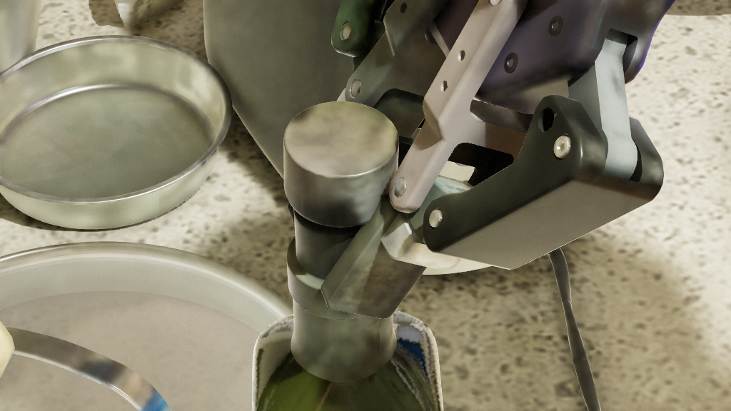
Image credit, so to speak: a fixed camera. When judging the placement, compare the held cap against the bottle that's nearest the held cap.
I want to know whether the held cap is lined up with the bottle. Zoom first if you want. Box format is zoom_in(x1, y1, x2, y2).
zoom_in(260, 130, 410, 280)
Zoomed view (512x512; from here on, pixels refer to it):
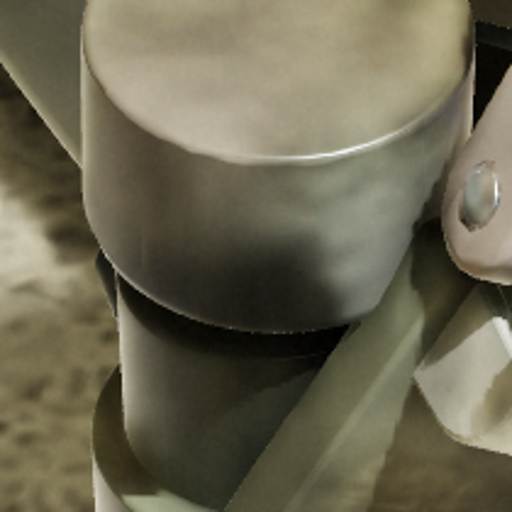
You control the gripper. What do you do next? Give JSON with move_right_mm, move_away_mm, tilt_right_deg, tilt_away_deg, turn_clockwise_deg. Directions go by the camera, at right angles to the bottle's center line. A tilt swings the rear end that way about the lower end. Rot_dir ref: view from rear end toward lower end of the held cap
{"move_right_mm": -0.5, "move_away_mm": 0.6, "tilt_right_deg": -2, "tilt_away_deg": 2, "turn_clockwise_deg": 0}
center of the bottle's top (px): (270, 256)
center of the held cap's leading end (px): (275, 207)
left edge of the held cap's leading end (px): (84, 208)
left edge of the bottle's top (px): (113, 261)
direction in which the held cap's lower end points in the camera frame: [-0.02, 0.72, 0.69]
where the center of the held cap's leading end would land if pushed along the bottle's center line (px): (276, 260)
